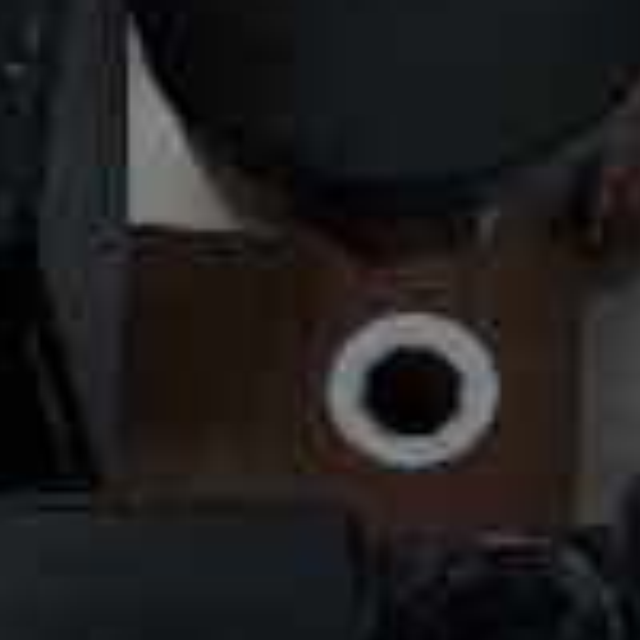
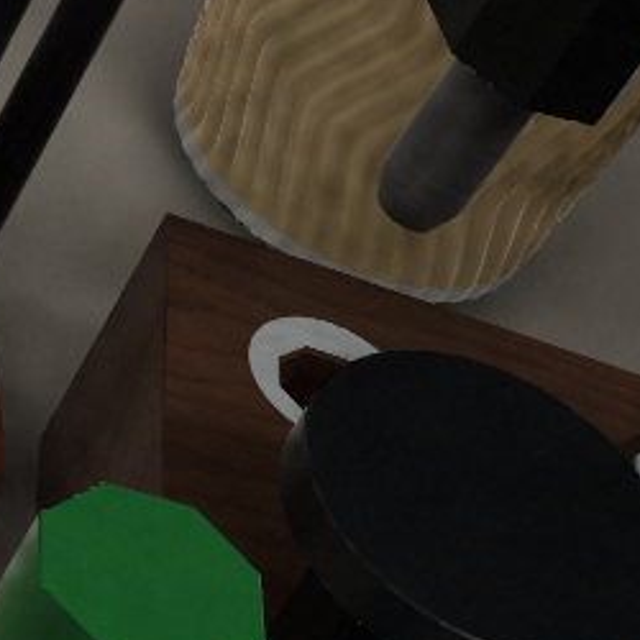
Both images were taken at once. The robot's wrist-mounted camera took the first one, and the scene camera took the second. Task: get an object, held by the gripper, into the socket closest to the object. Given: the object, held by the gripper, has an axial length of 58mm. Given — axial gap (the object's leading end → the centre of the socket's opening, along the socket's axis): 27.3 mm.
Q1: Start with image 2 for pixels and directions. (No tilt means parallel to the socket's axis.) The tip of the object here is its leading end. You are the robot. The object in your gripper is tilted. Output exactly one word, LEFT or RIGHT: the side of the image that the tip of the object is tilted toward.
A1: LEFT
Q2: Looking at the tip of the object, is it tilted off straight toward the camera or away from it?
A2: Toward
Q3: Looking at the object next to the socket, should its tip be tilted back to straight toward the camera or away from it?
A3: Its tip should be tilted back away from the camera.
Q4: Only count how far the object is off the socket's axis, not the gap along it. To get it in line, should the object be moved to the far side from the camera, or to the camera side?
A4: To the far side from the camera, 4.0 mm.
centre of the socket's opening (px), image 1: (413, 388)
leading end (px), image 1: (394, 253)
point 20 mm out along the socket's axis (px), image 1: (415, 319)
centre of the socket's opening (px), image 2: (331, 381)
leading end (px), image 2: (405, 209)
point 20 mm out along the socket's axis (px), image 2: (410, 254)
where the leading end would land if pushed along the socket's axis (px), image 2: (297, 386)
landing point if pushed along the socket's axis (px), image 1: (394, 355)
